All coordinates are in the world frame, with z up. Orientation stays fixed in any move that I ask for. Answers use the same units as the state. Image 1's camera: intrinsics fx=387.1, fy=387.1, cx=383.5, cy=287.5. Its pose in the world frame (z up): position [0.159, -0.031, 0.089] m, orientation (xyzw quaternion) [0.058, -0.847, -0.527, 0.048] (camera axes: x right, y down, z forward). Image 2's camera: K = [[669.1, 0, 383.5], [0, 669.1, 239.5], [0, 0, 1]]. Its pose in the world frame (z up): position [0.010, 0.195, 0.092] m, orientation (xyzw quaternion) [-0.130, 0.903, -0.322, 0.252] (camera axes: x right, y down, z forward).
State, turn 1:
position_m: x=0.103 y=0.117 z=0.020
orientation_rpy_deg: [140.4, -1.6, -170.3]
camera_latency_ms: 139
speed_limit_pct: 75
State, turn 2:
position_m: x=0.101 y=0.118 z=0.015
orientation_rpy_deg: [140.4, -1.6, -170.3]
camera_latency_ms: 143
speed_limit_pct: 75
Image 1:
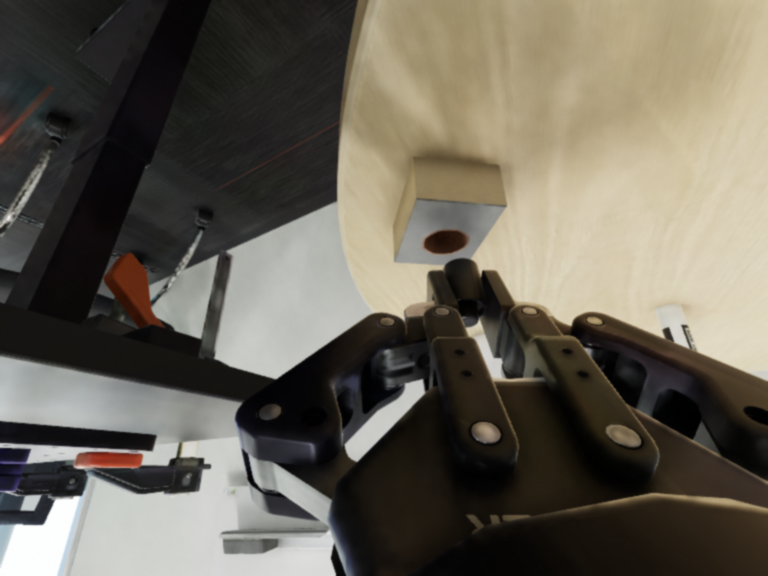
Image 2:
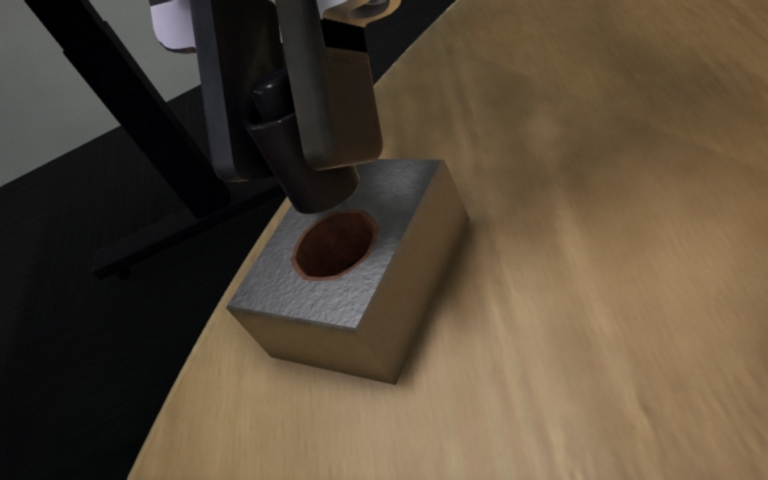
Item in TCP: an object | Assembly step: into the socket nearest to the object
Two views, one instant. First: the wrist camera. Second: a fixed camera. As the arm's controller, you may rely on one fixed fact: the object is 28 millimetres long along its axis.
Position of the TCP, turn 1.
x=0.103 y=0.117 z=0.020
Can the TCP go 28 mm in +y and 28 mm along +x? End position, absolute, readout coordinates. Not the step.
x=0.129 y=0.146 z=0.015
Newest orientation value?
[140.4, -1.6, -170.3]
